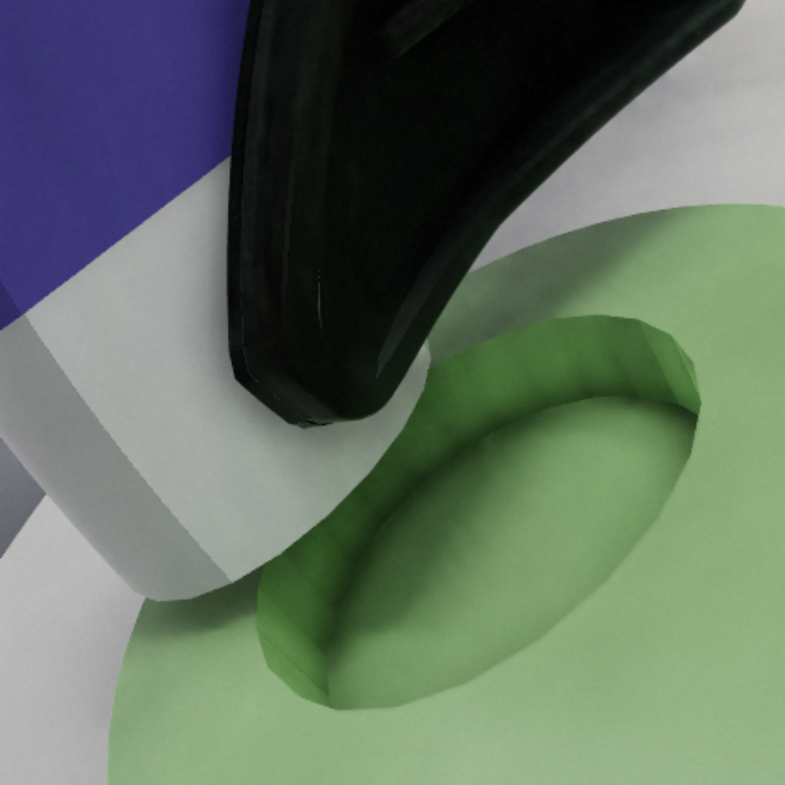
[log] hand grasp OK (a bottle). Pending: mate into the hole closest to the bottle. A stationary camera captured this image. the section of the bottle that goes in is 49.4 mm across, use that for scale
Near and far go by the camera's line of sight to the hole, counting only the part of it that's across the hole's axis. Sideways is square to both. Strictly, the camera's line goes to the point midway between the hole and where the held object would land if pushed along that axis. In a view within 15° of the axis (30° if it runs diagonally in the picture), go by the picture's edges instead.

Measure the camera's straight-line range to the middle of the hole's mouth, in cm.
9.2 cm

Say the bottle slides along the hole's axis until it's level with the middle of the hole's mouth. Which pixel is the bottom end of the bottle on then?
(290,475)

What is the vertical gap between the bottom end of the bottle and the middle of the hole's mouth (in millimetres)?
6 mm

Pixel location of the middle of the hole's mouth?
(455,479)

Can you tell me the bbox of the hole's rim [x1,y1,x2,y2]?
[255, 314, 701, 710]

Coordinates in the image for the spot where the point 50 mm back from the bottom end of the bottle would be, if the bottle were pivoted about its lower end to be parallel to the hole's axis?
(41,97)

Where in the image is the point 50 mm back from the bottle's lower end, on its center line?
(53,87)

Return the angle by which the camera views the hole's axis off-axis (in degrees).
60 deg

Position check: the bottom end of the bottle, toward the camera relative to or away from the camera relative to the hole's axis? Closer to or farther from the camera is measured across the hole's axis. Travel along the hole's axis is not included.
Away

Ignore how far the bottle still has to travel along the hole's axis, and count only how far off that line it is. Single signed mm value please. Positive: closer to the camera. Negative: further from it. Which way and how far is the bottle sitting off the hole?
-29

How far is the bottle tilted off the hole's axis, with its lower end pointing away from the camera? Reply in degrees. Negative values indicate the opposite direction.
4

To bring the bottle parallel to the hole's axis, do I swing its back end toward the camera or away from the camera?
Away

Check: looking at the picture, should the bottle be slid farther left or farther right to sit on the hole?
Farther right

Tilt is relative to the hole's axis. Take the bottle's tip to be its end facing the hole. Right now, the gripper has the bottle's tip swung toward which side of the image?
Left

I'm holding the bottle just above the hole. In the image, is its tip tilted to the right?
No

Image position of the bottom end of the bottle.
(263,440)
